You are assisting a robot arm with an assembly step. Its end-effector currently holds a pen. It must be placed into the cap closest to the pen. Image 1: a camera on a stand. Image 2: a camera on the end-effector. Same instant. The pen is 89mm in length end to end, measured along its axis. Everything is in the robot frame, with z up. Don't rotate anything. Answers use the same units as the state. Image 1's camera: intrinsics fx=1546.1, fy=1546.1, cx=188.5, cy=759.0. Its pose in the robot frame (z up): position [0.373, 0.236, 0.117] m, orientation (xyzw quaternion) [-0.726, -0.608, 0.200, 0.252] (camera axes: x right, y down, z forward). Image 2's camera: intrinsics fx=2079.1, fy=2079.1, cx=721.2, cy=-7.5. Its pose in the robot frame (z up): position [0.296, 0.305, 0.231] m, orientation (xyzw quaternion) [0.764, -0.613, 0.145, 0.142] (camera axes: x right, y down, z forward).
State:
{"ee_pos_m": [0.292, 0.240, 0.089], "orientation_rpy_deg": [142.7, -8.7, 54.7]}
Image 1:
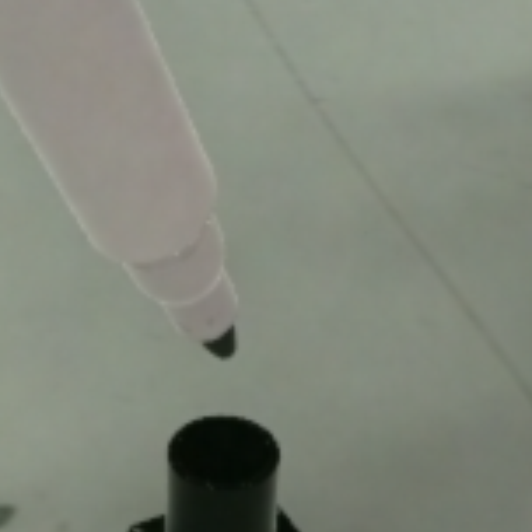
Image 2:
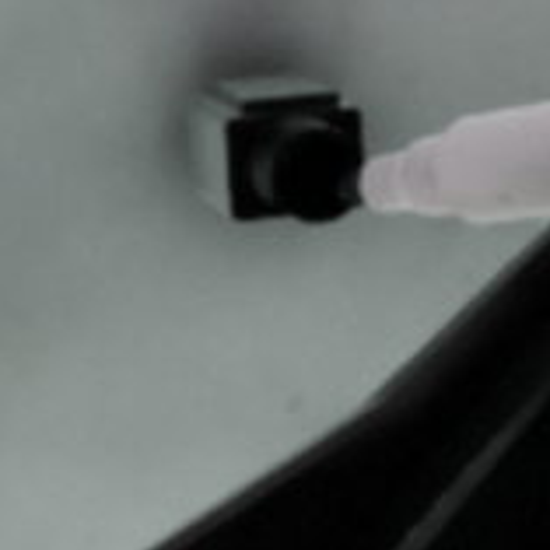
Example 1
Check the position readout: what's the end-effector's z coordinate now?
0.089

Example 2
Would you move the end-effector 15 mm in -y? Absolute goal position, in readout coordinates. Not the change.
[0.292, 0.225, 0.089]
